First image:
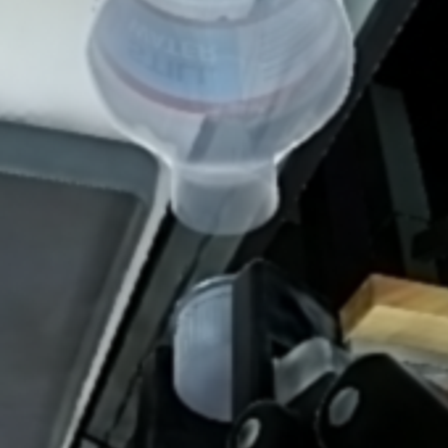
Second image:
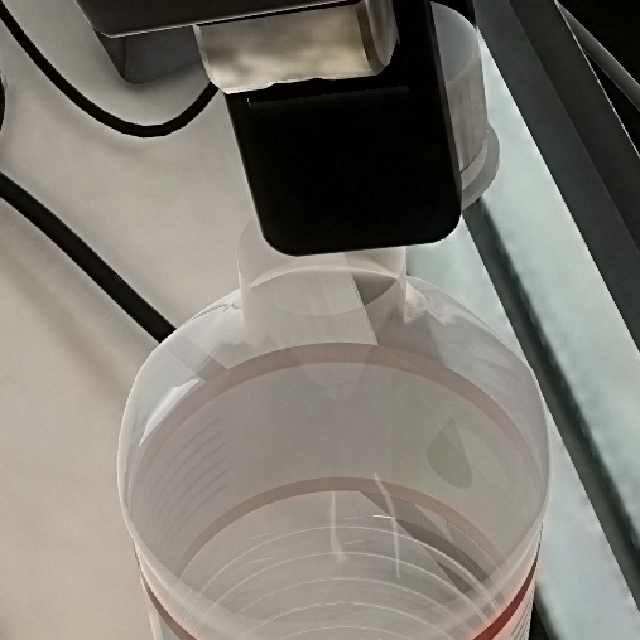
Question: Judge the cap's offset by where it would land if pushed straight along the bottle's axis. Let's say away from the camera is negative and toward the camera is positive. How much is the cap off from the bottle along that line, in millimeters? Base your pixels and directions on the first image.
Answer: -11.1 mm

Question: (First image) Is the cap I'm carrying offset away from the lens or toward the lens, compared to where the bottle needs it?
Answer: It's offset away from the lens.

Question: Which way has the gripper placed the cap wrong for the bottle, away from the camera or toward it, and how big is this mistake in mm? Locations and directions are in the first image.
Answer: Away from the camera, 11.1 mm.

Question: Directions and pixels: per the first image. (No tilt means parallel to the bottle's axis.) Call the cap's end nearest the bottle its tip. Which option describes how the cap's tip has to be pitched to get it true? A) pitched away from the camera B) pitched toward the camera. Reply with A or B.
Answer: B

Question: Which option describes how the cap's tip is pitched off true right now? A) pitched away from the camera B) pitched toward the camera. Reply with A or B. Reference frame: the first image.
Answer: A

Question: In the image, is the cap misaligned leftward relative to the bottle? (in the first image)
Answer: No
